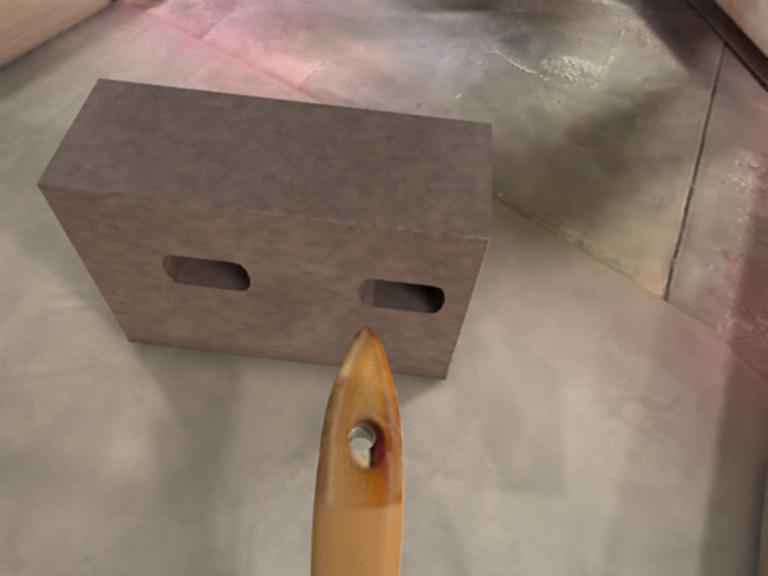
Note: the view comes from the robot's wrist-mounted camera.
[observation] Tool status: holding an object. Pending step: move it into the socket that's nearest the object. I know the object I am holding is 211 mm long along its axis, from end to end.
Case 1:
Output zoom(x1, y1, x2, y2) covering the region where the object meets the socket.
zoom(130, 120, 550, 540)
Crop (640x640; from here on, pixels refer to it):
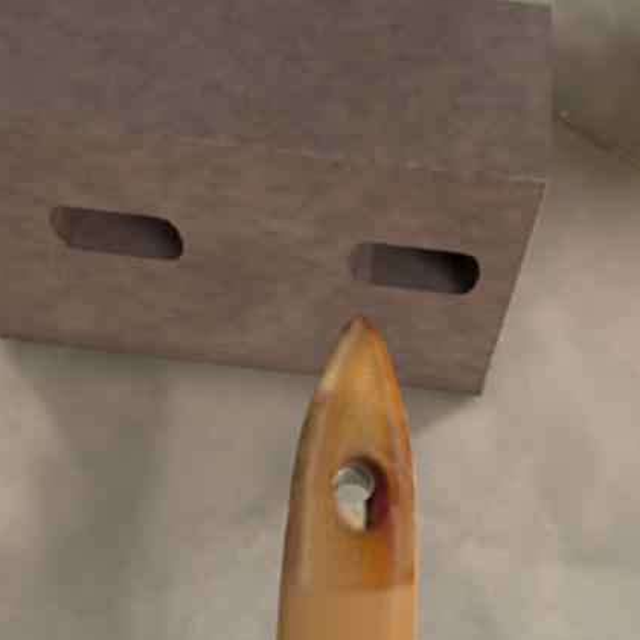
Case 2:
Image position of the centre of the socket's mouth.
[413, 269]
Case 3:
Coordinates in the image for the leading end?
[360, 317]
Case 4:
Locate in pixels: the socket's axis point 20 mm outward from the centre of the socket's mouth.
[403, 362]
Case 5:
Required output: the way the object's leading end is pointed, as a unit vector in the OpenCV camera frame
[0.03, -0.83, 0.56]
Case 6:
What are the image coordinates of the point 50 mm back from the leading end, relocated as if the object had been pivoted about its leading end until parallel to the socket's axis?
[320, 609]
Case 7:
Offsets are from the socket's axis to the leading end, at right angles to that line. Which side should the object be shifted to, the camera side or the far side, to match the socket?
The far side, 4.3 mm.
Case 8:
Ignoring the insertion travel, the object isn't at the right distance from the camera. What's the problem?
It's too close to the camera.
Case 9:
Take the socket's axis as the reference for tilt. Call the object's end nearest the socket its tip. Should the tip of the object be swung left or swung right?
It should be swung right.
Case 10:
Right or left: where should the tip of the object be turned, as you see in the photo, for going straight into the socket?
right
